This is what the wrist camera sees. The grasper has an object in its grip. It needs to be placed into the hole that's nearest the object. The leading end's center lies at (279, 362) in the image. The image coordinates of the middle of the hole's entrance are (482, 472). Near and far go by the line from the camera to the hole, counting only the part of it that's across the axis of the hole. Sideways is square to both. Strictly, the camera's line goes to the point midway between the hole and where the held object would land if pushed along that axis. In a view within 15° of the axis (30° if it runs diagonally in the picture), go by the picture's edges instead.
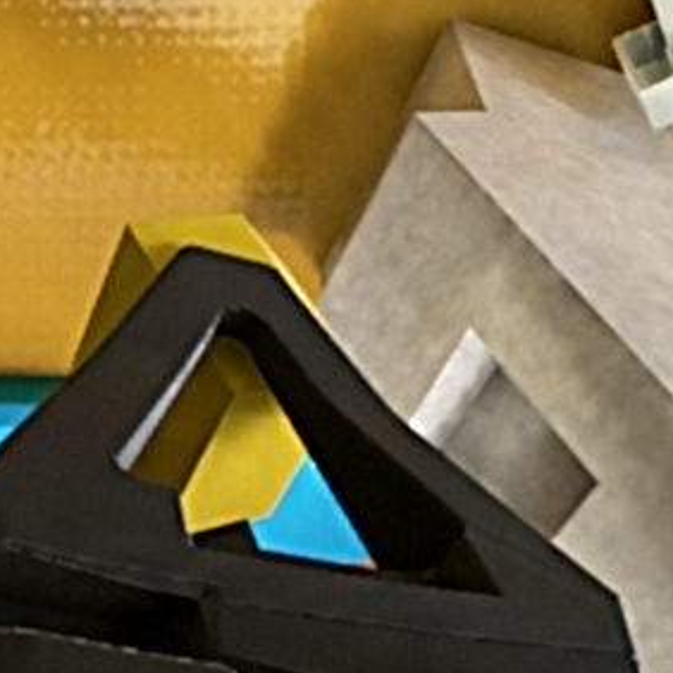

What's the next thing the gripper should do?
Shift the object 24.3 mm toward the bottom of the picture and 1.9 mm nearer to the camera. Then slide it straight in.

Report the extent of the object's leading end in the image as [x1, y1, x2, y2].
[208, 235, 363, 487]

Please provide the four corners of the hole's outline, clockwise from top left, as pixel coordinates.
(469, 327), (599, 482), (493, 611), (383, 462)

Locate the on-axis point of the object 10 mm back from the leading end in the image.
(224, 371)

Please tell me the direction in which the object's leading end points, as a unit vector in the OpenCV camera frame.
[0.79, 0.02, 0.61]

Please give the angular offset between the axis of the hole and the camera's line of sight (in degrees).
45.9

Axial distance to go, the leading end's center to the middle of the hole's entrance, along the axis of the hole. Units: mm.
34.2 mm

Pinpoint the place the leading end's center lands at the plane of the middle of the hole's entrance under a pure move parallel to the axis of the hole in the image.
(442, 334)

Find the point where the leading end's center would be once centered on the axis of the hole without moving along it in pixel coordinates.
(321, 518)
